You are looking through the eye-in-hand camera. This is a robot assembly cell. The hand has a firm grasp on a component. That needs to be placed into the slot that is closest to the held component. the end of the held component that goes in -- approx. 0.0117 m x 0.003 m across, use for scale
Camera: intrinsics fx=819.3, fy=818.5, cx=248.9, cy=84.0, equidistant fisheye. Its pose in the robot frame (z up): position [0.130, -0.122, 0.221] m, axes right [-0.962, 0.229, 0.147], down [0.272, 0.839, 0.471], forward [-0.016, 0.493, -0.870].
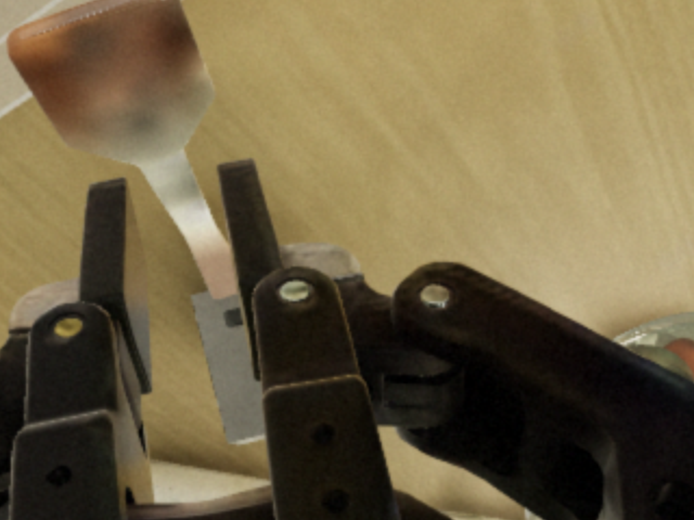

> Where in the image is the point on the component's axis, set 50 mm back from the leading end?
(205, 241)
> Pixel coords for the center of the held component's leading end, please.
(232, 290)
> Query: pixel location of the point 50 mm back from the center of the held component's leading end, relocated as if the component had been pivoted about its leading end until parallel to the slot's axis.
(204, 246)
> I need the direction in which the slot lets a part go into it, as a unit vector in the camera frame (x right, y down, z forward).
[0.11, 0.43, 0.90]
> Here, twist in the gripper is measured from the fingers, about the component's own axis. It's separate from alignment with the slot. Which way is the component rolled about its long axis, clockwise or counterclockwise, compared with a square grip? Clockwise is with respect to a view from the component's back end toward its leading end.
counterclockwise
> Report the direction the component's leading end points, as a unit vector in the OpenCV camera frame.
[0.10, 0.45, 0.89]
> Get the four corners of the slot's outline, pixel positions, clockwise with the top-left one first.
(222, 311), (266, 299), (271, 316), (227, 328)
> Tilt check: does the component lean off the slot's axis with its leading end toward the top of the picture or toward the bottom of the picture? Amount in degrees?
down, 1°
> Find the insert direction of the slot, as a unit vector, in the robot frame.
[0.00, 0.83, -0.56]
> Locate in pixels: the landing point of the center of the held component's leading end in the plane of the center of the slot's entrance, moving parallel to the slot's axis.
(244, 308)
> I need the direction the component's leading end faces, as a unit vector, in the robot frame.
[0.01, 0.84, -0.54]
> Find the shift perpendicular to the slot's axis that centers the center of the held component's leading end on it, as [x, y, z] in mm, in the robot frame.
[-0.2, 1.1, 1.7]
